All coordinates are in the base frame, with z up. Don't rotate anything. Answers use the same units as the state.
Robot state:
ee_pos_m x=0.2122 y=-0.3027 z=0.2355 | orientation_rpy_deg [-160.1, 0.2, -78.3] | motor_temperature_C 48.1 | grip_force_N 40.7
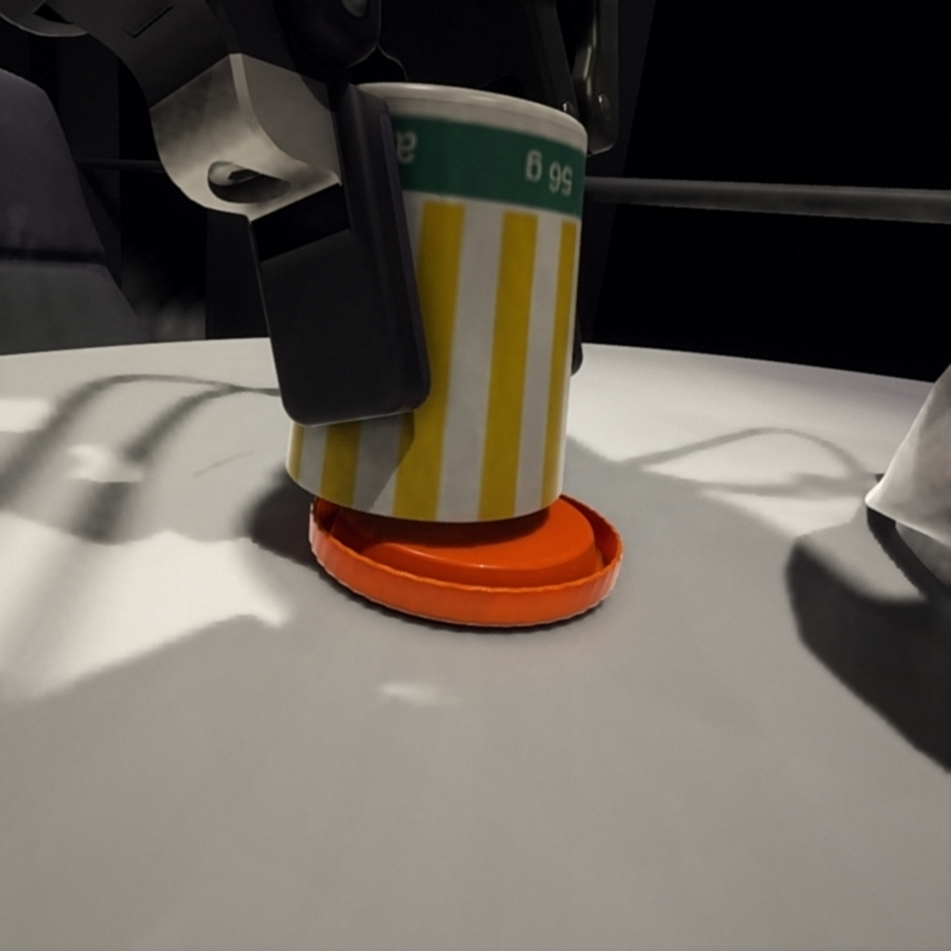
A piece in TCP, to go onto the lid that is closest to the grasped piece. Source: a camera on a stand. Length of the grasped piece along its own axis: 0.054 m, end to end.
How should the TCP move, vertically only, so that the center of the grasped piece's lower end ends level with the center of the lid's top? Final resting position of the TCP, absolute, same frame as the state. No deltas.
x=0.2122 y=-0.3027 z=0.2308
